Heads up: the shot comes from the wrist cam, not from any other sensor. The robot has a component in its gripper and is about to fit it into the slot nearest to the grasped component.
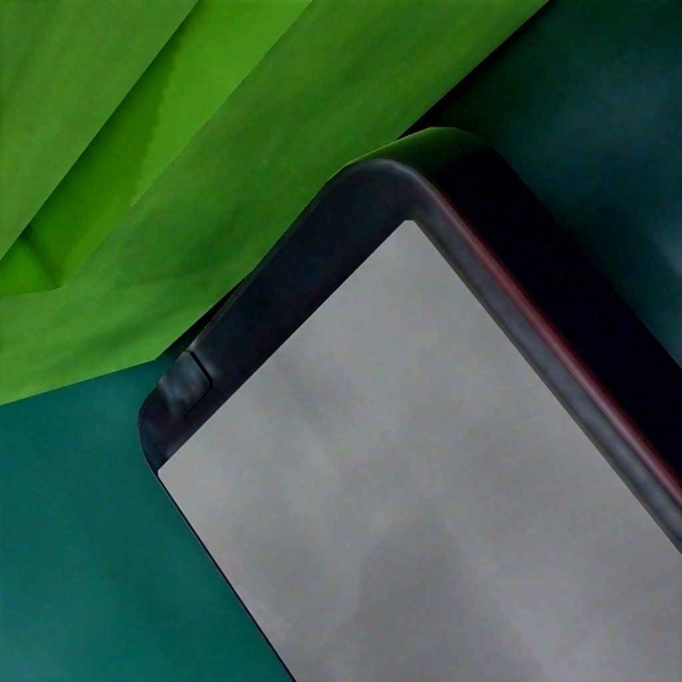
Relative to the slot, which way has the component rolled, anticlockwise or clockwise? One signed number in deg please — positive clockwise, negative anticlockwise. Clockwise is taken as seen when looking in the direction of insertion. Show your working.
Across its leading end, its midline runs from [152, 403] to [401, 113]
Matched to the slot, that would run from [133, 411] to [416, 116]
So it's rolled about 8° anticlockwise
Answer: -8

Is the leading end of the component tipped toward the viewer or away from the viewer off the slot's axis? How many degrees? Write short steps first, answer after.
If it were straight, the component would be seen about 75° from end-on
It's seen about 73° from end-on
Its rear end leans 75 - 73 = 2° toward the viewer, so its leading end points away from the viewer
Answer: 2° away

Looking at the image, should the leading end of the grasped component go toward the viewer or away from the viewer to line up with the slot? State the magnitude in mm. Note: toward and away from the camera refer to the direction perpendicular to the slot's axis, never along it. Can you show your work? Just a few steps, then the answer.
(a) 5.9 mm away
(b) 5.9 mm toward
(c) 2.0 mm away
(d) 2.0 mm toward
Leading end at [251, 289], slot at [150, 133]
Gap along the axis ≈ 16.0 mm
Pushed straight in, it lands at [167, 160]
Its miss has a component of 31.7 px away from the viewer
Scale that way ≈ 5.36 px/mm
Offset = 31.7 / 5.36 = 5.9 mm
Answer: b

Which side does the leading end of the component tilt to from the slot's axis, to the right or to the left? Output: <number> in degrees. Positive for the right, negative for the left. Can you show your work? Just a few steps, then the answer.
Leading end at [251, 289]
30 mm back along its center line: [438, 542]
If it were straight, that would be at [421, 551]
The difference has a component of 18.6 px to the right
At about 10.78 px/mm, that's 18.6 / 10.78 = 1.7 mm
Its rear end leans asin(1.7 / 30) = 3° that way, so its leading end points to the left
Answer: -3

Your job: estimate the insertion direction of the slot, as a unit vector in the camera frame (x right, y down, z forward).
[-0.55, -0.83, 0.11]

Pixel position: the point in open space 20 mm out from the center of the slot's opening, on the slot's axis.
[266, 311]

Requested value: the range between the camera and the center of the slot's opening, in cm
6.4 cm

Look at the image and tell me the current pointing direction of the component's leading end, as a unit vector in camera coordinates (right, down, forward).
[-0.60, -0.79, 0.14]
